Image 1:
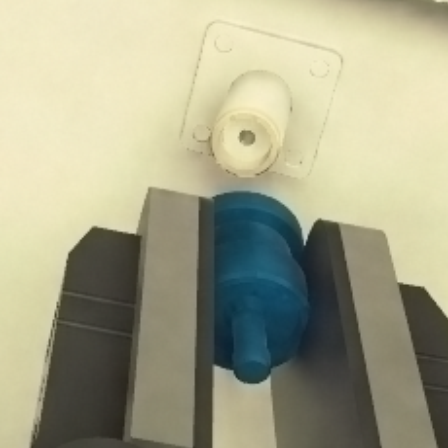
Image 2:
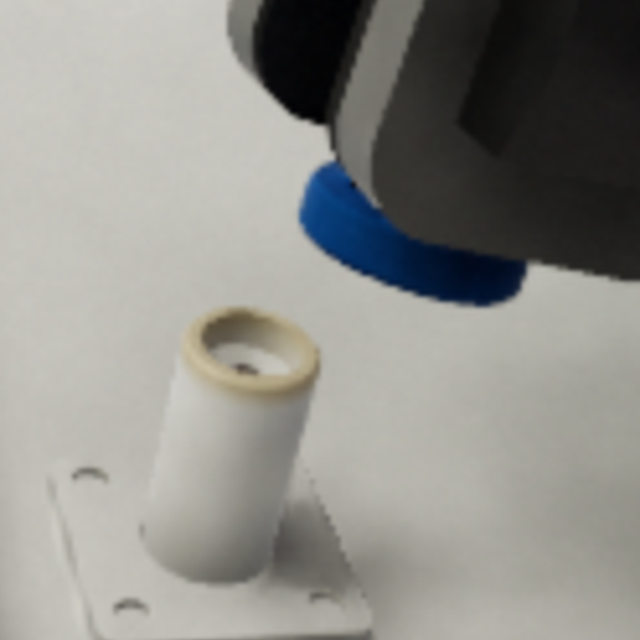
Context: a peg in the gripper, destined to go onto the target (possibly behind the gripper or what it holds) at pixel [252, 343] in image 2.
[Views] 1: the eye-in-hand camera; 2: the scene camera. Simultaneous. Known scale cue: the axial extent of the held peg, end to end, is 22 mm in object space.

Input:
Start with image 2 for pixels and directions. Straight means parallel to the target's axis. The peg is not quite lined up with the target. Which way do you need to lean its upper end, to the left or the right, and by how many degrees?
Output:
To the left, 3.8°
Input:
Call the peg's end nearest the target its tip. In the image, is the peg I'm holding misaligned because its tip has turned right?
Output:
No
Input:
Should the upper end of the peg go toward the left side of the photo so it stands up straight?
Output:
Yes
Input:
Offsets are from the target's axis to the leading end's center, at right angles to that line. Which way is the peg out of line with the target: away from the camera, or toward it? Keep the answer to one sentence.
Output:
It is out of line away from the camera.
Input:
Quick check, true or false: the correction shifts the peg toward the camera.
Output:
True
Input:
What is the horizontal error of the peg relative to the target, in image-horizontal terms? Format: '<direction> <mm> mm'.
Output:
right 7.5 mm
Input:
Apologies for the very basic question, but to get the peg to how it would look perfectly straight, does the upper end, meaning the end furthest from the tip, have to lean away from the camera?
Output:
No
